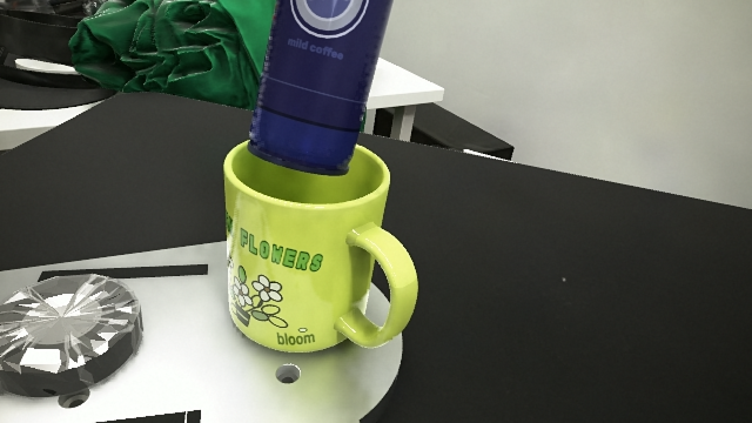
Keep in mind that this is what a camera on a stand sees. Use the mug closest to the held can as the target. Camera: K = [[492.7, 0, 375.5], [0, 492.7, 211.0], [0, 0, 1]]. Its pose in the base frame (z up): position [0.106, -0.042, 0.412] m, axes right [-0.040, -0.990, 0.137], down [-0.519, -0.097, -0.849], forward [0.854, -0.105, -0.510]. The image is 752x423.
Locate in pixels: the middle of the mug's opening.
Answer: [309, 164]
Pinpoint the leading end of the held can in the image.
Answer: [298, 159]
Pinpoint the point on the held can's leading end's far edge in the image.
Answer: [297, 149]
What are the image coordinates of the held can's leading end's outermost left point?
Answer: [247, 147]
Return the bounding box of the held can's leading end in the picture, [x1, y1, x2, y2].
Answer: [247, 144, 348, 176]
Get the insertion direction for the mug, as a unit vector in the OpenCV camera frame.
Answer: [-0.14, 0.85, 0.51]
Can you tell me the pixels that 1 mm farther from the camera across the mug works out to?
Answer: 0.9
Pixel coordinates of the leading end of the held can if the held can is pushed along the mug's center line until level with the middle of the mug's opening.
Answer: [297, 175]
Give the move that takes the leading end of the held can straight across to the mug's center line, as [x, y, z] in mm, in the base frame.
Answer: [13.4, -4.9, 0.0]
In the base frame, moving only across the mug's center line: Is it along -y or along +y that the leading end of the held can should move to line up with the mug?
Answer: -y
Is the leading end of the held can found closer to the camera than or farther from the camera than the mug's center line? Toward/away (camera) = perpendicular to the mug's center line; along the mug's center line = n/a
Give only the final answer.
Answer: Closer
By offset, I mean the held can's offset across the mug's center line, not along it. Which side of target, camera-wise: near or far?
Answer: Near.
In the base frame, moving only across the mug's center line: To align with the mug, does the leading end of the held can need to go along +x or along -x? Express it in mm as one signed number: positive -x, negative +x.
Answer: -13.4
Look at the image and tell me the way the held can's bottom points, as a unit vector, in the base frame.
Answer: [-0.25, 0.14, -0.96]
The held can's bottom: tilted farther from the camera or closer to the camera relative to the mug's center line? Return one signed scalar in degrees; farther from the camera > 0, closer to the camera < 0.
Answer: -14
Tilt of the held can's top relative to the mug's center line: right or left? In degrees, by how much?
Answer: 9° right
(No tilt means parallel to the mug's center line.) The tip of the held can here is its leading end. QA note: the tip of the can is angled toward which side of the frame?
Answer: Left
